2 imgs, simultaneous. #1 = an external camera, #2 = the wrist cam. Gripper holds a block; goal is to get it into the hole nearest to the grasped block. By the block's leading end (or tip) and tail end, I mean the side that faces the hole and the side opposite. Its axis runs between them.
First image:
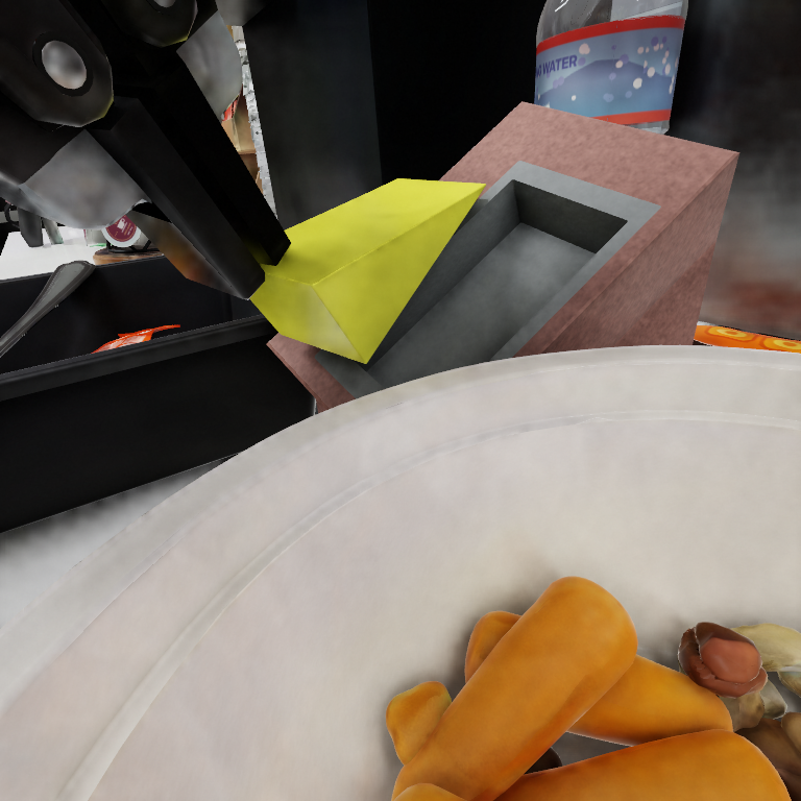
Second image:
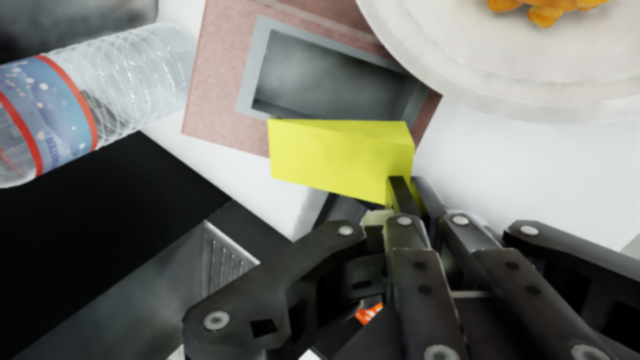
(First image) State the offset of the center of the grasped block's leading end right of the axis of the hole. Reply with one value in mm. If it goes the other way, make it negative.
-17.3
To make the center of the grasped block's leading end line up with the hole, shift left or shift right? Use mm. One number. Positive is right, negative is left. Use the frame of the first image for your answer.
17.3
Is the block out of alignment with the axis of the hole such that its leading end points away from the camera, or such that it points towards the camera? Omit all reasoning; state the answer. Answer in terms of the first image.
Towards
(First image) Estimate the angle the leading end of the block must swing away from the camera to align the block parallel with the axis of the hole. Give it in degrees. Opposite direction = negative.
2
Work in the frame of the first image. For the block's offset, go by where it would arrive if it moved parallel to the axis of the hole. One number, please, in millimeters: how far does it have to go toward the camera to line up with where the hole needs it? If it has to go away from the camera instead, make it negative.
+17.6 mm
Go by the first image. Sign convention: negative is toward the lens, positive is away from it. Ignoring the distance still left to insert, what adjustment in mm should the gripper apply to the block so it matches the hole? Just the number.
-17.6
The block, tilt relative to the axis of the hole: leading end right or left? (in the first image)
Left
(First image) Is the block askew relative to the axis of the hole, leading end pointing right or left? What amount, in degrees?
Left, 2 deg
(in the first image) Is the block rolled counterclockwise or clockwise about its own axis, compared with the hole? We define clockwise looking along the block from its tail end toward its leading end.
Counterclockwise
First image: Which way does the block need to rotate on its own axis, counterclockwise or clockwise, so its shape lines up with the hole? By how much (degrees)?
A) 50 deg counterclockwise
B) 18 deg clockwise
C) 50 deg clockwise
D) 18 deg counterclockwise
B
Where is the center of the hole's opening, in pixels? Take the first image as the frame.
(473, 287)
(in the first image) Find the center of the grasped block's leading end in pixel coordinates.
(384, 259)
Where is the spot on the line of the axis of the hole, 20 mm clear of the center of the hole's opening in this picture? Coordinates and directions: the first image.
(451, 226)
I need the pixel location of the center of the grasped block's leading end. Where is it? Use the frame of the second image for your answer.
(335, 150)
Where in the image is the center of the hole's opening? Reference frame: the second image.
(333, 94)
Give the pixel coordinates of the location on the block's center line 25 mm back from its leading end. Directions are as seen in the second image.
(336, 176)
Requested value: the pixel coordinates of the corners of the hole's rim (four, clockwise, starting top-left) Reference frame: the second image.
(271, 28), (419, 79), (386, 150), (250, 108)
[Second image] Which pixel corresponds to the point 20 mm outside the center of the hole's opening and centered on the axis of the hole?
(337, 109)
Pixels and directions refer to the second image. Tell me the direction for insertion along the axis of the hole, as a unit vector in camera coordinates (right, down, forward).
[-0.04, -0.49, 0.87]
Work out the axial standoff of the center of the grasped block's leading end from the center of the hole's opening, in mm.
5.9 mm
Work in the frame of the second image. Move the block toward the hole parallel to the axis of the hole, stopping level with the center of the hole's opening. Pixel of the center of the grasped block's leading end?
(334, 145)
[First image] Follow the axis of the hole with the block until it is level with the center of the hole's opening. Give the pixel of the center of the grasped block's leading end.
(393, 274)
